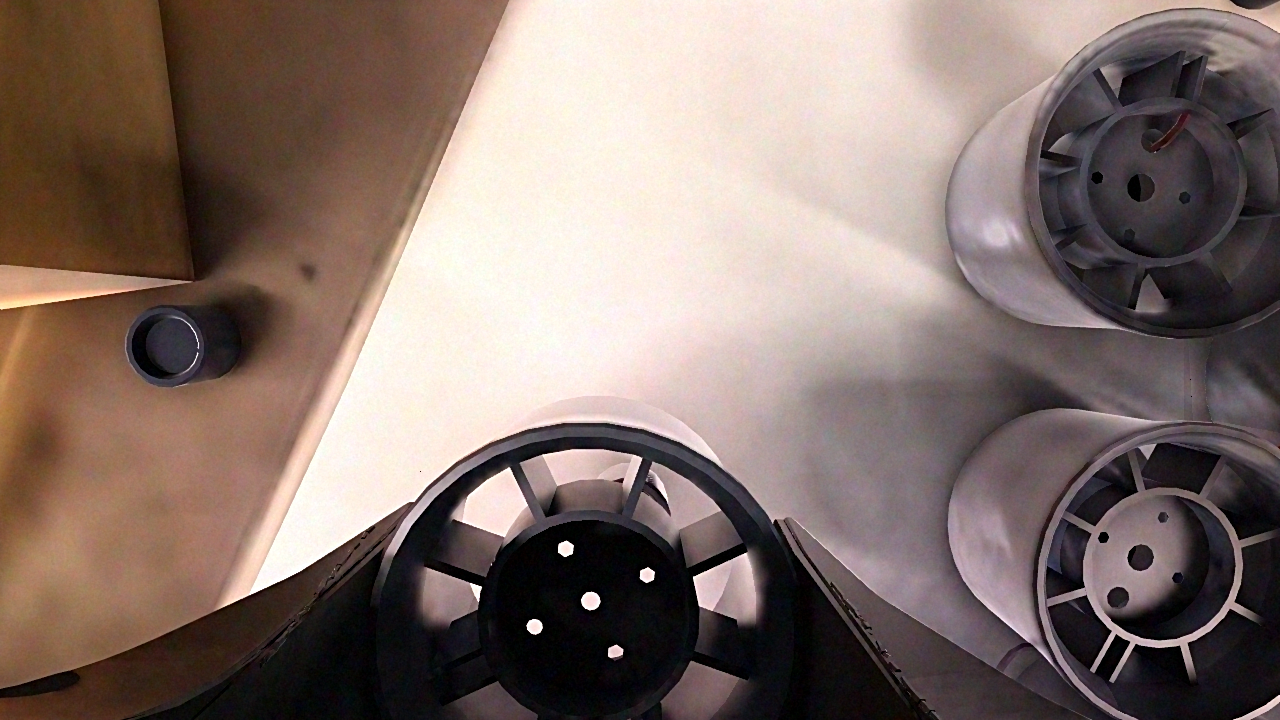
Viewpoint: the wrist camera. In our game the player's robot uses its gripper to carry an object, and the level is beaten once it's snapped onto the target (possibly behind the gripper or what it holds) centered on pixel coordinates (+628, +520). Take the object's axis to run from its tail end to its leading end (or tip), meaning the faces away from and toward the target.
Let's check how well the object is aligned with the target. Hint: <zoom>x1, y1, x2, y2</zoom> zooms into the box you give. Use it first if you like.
<zoom>310, 240, 790, 720</zoom>
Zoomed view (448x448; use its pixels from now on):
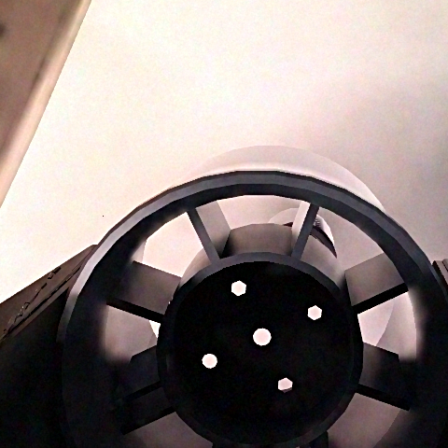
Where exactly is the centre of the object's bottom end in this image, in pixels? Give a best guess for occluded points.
[269, 278]
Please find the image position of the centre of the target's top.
[297, 261]
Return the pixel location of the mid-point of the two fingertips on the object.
[269, 244]
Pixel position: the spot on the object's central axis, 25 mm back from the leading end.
[264, 318]
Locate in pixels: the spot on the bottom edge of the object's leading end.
[269, 409]
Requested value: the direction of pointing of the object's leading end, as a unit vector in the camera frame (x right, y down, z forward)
[-0.01, -0.08, 1.00]
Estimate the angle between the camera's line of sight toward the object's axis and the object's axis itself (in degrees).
15
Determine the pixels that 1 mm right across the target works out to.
4.5
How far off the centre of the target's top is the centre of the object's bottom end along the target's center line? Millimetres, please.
Can't tell exactly from nearly end-on: roughly 18 to 39 mm. A look from the side would settle it.
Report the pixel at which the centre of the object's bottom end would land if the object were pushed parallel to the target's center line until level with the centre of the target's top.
[272, 249]
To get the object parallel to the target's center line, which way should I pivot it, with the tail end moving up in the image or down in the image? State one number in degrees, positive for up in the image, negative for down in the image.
1
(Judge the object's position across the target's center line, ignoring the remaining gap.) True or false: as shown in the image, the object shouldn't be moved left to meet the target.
True
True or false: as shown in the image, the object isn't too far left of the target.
False
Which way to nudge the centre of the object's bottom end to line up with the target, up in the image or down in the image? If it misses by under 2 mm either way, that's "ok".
Down
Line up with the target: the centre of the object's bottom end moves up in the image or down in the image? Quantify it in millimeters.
3 mm down
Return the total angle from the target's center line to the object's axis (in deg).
1
